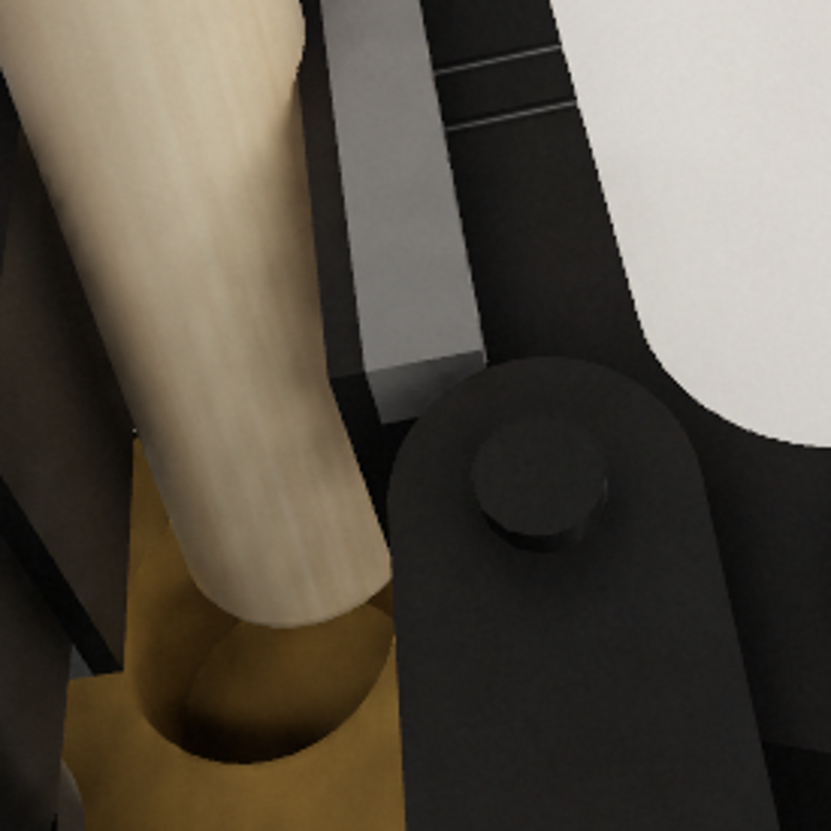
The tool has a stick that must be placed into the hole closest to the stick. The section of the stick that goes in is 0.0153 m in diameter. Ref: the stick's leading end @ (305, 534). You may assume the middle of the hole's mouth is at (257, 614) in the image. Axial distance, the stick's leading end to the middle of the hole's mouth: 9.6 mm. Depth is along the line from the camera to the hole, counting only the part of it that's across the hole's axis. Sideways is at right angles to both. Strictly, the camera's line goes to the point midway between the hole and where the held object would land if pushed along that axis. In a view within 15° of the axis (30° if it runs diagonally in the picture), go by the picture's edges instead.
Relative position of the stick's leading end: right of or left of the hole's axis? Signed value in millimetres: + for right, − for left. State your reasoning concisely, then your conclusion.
Leading end at (305, 534), hole at (257, 614)
Gap along the axis ≈ 9.6 mm
Pushed straight in, it lands at (334, 604)
Its miss has a component of 74.5 px right
Scale that way ≈ 15.27 px/mm
Offset = 74.5 / 15.27 = 4.9 mm
=> 4.9
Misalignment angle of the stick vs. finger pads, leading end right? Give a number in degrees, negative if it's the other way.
0
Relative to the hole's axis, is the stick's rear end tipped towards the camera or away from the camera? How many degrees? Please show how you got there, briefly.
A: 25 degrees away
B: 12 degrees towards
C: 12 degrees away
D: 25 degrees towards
Leading end at (305, 534)
30 mm back along its center line: (190, 157)
If it were straight, that would be at (187, 248)
The difference has a component of 90.6 px away from the camera
At about 14.35 px/mm, that's 90.6 / 14.35 = 6.3 mm
Its rear end leans asin(6.3 / 30) = 12° that way, so its leading end points towards the camera
=> C
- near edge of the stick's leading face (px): (350, 623)
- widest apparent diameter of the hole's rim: 296 px
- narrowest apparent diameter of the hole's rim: 260 px
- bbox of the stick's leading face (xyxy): [189, 442, 422, 638]
